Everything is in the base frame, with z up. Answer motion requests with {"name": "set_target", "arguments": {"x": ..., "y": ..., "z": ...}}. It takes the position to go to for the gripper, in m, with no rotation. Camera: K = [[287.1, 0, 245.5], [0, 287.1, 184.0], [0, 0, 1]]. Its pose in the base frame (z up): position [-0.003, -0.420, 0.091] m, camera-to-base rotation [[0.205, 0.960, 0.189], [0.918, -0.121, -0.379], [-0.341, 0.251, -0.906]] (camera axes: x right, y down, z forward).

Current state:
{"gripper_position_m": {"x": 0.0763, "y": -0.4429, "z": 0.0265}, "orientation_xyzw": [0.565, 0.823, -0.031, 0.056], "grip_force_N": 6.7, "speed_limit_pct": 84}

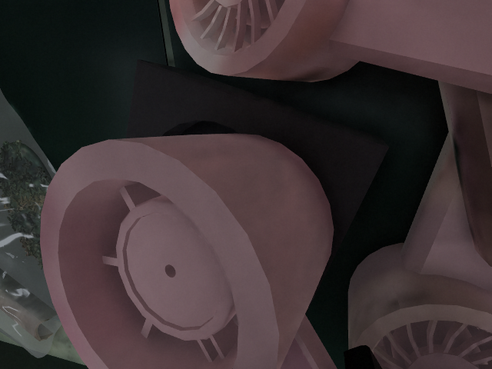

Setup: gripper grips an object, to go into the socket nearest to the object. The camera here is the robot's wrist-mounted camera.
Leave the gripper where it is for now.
{"name": "set_target", "arguments": {"x": 0.0763, "y": -0.4429, "z": 0.0265}}
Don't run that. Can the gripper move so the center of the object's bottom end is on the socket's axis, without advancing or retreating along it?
{"name": "set_target", "arguments": {"x": 0.0697, "y": -0.4681, "z": 0.0265}}
